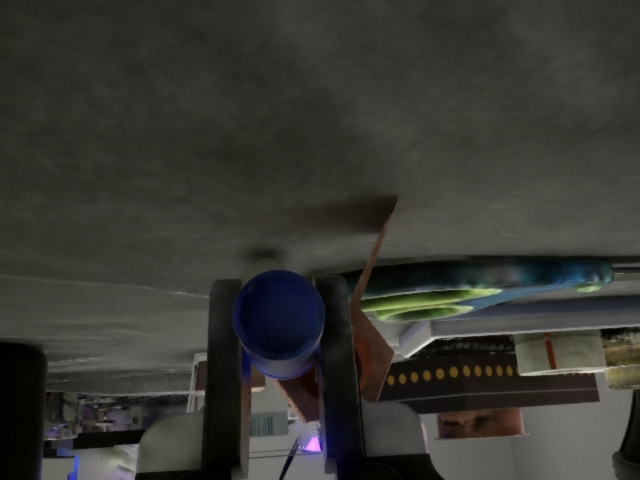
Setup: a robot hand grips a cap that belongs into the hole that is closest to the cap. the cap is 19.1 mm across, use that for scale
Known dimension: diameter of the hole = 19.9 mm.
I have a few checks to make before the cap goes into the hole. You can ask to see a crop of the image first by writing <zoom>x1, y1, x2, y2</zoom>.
<zoom>130, 180, 430, 480</zoom>
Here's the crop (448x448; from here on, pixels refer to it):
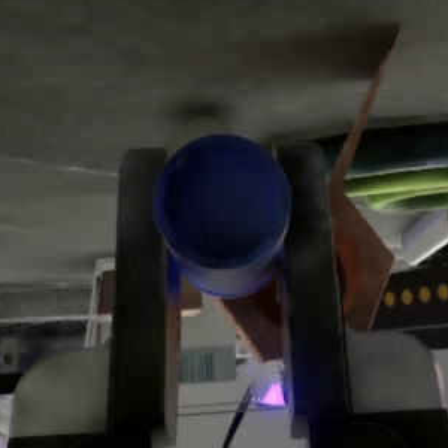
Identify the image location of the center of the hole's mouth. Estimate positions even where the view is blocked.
(302, 269)
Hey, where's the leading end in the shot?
(228, 239)
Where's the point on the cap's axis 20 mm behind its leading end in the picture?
(226, 218)
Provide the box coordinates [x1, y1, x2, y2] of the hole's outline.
[242, 210, 361, 331]
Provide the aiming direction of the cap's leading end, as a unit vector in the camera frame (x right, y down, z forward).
[-0.04, 0.31, 0.95]
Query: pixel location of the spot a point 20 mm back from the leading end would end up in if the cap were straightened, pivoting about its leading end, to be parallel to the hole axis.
(228, 220)
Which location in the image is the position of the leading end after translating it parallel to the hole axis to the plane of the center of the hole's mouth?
(228, 241)
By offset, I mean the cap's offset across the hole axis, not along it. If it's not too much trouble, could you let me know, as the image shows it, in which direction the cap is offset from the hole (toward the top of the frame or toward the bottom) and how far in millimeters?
Toward the top of the frame, 4.6 mm
